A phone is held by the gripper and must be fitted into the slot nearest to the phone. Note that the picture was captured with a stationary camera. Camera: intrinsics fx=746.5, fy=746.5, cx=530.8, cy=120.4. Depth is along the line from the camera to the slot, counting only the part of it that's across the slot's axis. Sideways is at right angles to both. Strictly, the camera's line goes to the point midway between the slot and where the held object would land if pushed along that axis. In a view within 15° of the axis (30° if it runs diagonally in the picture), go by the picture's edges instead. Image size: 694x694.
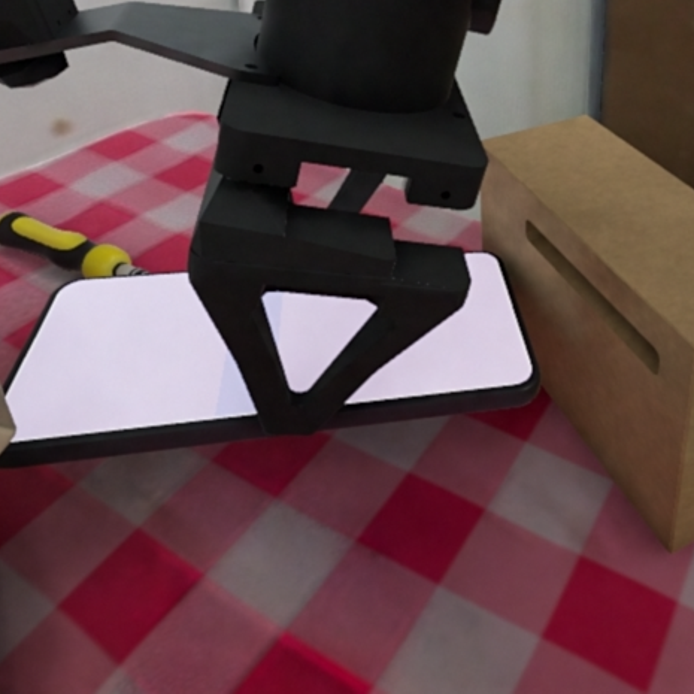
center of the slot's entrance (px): [583, 287]
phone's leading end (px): [520, 317]
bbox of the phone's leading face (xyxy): [501, 254, 544, 395]
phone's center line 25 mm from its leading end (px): [453, 323]
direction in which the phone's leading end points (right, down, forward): [0.97, -0.02, 0.25]
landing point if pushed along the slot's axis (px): [540, 310]
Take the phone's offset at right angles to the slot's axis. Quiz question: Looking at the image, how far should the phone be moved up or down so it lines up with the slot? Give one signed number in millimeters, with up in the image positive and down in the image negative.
+2 mm
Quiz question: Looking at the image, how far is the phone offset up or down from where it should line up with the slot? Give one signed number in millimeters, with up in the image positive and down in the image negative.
-2 mm
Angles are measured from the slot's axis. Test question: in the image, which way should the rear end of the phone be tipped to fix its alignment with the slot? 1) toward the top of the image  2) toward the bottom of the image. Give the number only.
2
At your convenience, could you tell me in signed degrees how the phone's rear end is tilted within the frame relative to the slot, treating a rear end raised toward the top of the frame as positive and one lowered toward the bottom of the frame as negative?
+14.1°
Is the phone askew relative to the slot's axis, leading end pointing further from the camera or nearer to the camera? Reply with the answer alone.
nearer
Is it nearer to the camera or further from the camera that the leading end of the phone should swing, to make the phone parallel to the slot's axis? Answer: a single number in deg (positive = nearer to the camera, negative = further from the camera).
-8.1
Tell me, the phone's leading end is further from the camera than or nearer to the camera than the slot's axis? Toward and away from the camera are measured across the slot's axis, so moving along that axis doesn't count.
further
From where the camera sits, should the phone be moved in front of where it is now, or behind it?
in front
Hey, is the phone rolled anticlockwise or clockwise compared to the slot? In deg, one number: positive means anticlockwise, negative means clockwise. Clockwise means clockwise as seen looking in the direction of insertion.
-0.7
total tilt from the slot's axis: 16.2°
